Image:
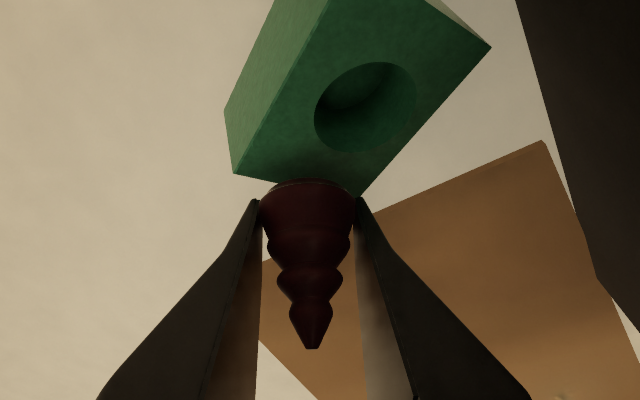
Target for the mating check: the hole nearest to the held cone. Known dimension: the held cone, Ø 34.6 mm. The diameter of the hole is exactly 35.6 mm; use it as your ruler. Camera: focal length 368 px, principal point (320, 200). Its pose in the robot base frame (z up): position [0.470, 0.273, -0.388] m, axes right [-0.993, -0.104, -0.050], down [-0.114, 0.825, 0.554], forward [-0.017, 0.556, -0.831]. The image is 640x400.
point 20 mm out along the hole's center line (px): (387, 152)
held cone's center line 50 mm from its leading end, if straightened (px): (348, 329)
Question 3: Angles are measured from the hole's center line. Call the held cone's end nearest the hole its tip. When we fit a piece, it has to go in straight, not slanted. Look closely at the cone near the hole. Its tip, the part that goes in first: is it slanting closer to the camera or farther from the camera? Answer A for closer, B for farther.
A
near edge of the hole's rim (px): (353, 67)
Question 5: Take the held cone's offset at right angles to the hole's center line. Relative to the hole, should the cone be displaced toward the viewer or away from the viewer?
Toward the viewer
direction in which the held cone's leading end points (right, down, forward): [-0.04, -0.89, 0.46]
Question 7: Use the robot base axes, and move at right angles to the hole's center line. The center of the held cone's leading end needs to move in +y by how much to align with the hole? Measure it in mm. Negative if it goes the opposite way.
-27.6
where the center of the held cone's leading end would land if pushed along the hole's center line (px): (301, 175)
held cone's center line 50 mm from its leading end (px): (311, 344)
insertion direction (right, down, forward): [-0.25, -0.75, 0.61]
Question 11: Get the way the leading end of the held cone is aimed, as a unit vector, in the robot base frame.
[0.14, -0.47, -0.87]
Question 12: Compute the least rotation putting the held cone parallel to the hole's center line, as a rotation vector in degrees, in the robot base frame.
[12, -9, 7]
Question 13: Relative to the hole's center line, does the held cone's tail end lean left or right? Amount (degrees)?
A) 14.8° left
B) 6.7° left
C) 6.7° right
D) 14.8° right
A
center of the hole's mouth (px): (365, 112)
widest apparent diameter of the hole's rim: 111 px
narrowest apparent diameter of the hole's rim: 81 px
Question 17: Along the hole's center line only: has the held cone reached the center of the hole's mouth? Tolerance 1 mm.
no
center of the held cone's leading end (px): (307, 195)
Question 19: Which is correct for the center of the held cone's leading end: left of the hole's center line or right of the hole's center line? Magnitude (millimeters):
left, 29.4 mm
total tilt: 16.9°
